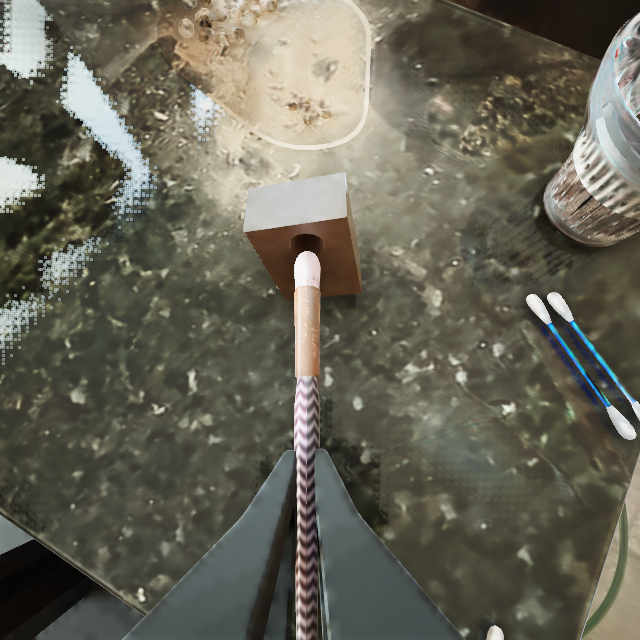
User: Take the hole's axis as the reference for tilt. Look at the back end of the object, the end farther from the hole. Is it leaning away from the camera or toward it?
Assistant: Away
